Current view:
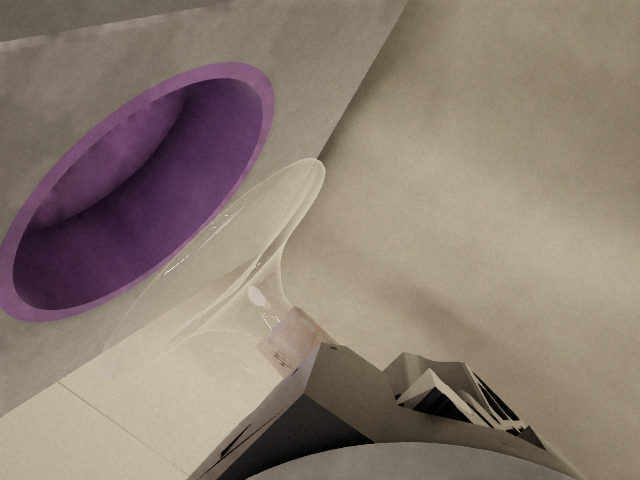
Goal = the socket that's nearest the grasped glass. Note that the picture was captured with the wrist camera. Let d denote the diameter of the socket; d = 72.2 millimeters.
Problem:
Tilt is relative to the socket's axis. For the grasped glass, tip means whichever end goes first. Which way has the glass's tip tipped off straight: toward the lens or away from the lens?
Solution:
Toward the lens, by 5°.
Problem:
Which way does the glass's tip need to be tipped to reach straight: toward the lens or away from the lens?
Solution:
Away from the lens, by 5°.
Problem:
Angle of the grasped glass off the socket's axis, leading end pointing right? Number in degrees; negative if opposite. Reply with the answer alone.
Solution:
-1
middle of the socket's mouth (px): [152, 201]
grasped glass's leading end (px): [217, 267]
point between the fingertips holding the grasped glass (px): [392, 416]
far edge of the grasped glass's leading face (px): [233, 284]
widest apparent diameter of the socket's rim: 312 px
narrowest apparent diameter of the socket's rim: 133 px
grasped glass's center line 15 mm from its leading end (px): [262, 312]
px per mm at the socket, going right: 4.2
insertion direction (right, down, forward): [-0.71, -0.68, 0.19]
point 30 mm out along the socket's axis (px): [238, 288]
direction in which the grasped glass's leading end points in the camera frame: [-0.72, -0.69, 0.11]
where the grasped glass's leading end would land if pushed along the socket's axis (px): [153, 201]
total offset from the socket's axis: 0.2 mm
